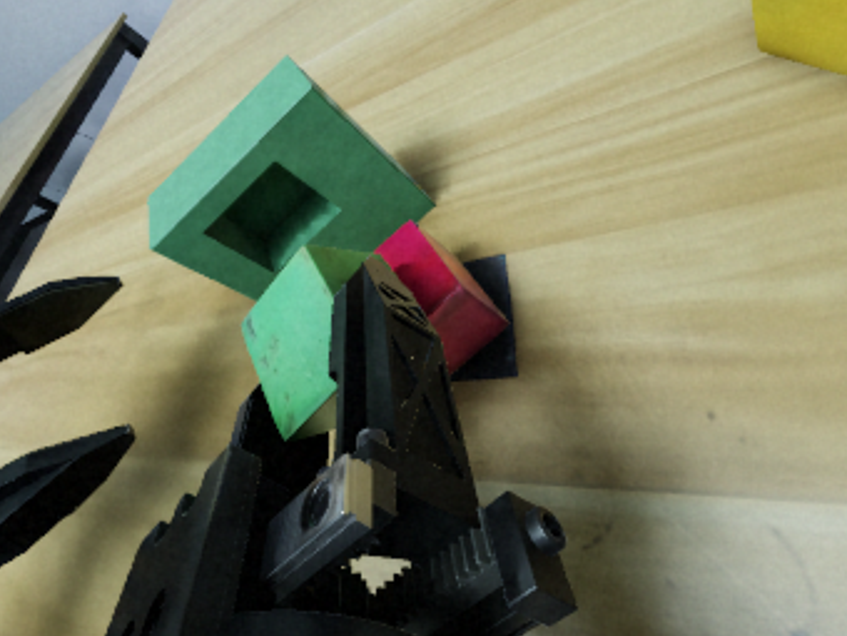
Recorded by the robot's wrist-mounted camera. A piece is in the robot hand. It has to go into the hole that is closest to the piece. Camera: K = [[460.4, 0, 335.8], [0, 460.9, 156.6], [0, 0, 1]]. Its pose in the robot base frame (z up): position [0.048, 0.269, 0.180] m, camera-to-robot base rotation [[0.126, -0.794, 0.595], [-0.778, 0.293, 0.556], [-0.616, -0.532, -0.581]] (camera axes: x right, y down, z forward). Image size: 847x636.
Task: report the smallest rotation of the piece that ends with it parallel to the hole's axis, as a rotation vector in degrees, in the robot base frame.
[-8, 11, 1]
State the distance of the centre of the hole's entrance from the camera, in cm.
20.6 cm
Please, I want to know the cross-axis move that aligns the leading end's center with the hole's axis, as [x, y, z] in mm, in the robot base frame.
[-3.5, 5.1, -3.2]
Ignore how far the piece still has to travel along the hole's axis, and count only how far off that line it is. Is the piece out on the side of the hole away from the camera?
No
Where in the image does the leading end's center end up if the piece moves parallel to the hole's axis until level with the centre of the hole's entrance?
x=280, y=207
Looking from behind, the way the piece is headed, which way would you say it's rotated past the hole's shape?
Counterclockwise.
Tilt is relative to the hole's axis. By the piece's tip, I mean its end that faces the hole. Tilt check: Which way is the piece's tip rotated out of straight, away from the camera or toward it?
The tip is rotated 13° toward the camera.
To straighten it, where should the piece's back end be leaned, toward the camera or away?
It should be leaned toward the camera.
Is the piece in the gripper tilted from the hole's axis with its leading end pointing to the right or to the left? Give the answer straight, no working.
Left
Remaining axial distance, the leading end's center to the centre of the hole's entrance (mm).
48.0 mm
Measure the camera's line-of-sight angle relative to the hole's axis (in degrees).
40
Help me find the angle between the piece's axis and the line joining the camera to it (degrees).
62
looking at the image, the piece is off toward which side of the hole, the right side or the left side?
the right side
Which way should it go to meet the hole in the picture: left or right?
Left
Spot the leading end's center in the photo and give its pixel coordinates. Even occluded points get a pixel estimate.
x=312, y=287
